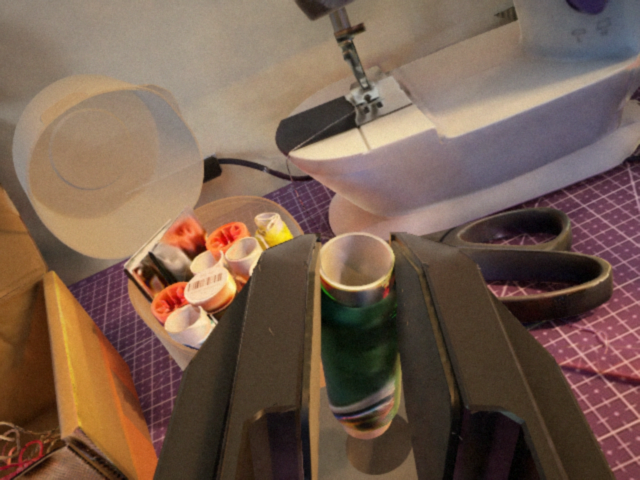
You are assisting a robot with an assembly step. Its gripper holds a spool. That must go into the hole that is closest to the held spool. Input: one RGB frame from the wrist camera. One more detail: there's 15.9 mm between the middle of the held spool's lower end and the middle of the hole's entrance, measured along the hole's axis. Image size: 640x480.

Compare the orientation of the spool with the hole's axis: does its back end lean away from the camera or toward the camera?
toward
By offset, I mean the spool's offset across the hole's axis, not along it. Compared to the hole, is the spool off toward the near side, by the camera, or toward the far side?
Toward the near side, 2.3 mm.
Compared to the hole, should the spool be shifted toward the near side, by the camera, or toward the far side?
Toward the far side, 2.3 mm.
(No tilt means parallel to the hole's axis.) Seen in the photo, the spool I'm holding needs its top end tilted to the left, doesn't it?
Yes
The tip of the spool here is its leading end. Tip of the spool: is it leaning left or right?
Left.
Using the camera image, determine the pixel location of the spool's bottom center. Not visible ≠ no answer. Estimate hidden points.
(365, 413)
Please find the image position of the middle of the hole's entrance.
(378, 441)
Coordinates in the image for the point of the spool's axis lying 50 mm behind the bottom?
(356, 281)
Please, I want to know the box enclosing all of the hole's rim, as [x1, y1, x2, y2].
[345, 411, 412, 475]
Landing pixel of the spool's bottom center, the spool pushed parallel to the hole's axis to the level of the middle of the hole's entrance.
(383, 448)
